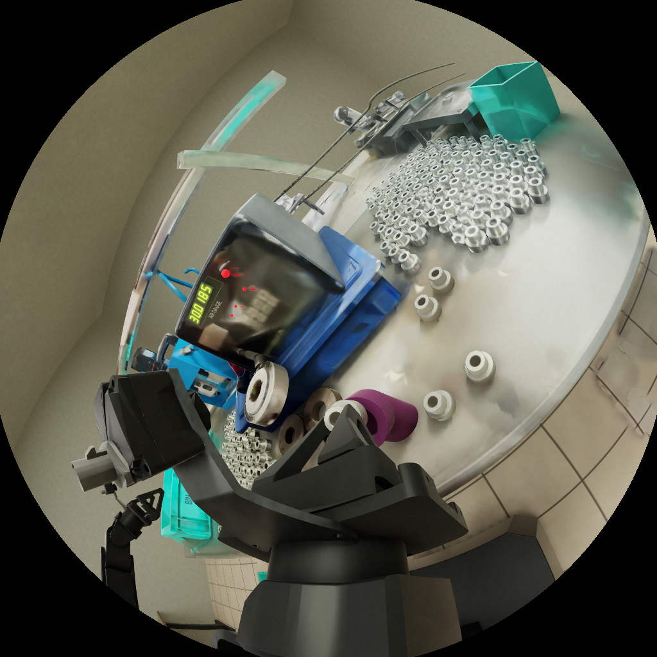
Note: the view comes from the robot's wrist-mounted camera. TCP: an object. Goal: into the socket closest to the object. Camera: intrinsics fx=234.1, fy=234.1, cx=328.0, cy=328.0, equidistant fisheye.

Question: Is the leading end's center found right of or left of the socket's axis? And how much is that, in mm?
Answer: 5.2 mm left

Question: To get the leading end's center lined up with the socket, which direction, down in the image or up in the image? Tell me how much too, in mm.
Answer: 8.4 mm down

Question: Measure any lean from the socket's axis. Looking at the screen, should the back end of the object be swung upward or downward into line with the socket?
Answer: downward

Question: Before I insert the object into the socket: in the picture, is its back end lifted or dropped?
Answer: Lifted

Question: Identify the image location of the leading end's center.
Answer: [350, 418]

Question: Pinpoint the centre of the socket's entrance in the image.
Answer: [358, 425]

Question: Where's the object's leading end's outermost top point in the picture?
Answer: [352, 400]

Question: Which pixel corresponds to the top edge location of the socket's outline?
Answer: [359, 407]

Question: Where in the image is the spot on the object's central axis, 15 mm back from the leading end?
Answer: [342, 418]

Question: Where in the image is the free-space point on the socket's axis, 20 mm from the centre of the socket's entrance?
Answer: [350, 434]

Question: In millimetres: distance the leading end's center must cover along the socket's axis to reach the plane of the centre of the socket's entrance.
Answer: 7.1 mm

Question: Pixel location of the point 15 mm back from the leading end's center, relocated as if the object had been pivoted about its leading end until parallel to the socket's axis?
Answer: [342, 424]

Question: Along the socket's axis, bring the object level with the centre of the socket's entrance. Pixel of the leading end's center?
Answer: [353, 415]
